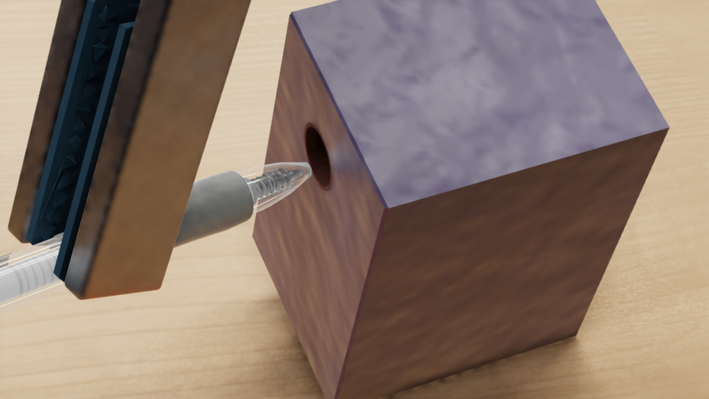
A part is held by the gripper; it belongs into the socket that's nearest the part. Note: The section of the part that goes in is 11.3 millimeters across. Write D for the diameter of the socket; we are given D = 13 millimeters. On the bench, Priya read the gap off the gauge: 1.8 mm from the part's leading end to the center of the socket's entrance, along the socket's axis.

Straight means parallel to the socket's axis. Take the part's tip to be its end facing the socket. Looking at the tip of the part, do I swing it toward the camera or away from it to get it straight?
Toward
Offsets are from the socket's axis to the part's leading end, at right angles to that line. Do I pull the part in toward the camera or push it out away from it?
Pull it in toward the camera, 3.7 mm.
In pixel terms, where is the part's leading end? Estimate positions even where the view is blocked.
(307, 169)
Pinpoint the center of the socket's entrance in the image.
(317, 156)
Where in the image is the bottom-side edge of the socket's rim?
(326, 187)
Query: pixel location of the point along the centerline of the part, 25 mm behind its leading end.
(208, 207)
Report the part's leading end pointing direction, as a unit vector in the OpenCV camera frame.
[0.78, -0.31, 0.55]
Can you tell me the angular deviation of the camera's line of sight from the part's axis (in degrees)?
58
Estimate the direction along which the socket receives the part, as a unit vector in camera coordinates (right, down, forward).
[0.91, -0.26, 0.32]
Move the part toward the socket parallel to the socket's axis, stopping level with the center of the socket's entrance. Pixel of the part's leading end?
(315, 167)
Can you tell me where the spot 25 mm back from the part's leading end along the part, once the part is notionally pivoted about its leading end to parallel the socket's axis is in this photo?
(194, 200)
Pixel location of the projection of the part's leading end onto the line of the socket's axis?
(309, 158)
